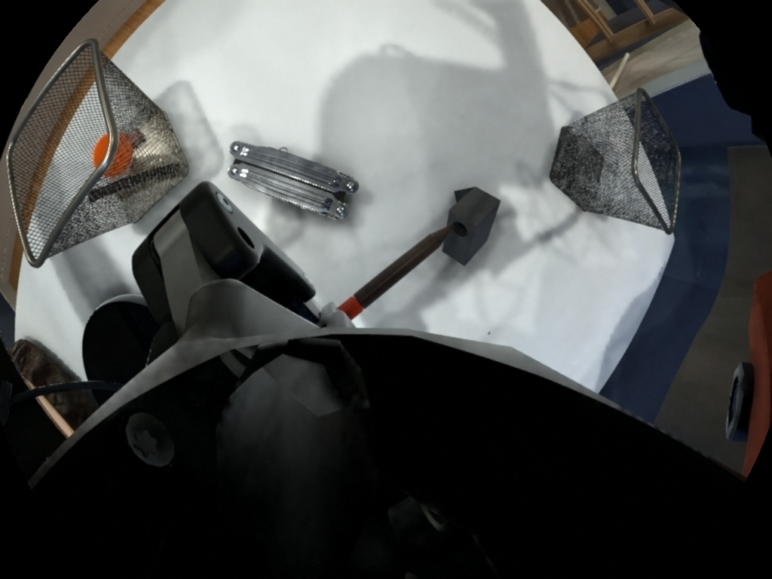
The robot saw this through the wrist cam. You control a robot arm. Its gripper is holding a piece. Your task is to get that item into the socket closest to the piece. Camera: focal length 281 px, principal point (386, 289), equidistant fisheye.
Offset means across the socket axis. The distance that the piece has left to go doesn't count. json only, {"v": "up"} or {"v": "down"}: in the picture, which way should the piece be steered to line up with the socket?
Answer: {"v": "down"}
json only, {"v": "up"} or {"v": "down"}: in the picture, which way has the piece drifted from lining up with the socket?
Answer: {"v": "up"}
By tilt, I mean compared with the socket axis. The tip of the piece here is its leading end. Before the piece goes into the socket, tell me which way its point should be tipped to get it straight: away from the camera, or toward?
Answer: Away
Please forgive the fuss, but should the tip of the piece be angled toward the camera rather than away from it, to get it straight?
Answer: No
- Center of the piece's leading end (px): (452, 225)
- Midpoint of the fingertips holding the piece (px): (329, 324)
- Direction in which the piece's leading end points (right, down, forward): [0.75, -0.62, 0.21]
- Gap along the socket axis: 5 mm
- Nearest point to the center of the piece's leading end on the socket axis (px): (455, 233)
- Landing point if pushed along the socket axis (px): (457, 221)
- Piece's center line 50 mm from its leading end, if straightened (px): (399, 275)
